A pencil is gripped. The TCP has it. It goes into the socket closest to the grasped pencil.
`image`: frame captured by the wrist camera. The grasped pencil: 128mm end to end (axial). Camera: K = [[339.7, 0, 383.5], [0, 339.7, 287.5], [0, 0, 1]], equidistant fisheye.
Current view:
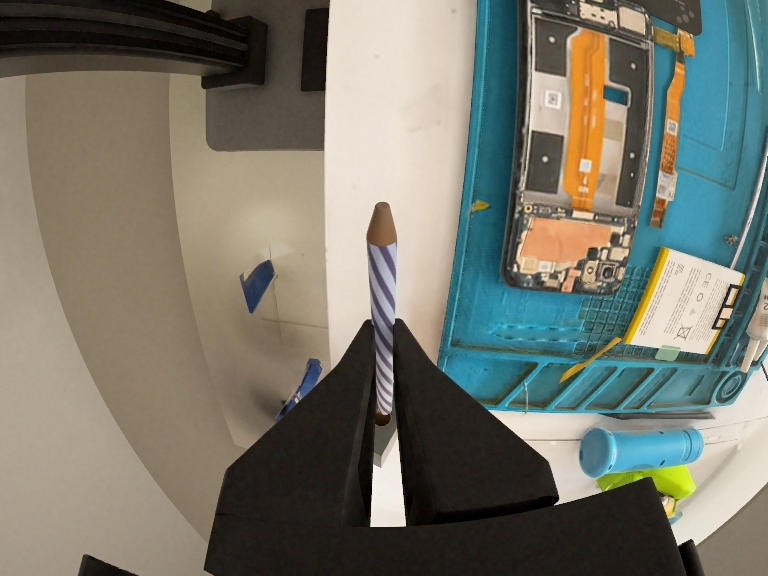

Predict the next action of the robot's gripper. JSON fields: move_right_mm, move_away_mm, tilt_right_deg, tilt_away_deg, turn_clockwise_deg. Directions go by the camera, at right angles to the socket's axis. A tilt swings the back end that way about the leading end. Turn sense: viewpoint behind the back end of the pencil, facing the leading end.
{"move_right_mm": -1.6, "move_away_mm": -3.8, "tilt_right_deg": 1, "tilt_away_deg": -1, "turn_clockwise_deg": 0}
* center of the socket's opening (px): (381, 417)
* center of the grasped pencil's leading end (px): (384, 408)
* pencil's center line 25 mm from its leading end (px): (384, 390)
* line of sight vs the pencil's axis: 19 deg
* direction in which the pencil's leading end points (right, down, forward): [0.01, 0.64, 0.77]
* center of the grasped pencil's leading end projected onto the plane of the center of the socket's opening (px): (384, 411)
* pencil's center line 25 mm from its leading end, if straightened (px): (385, 391)
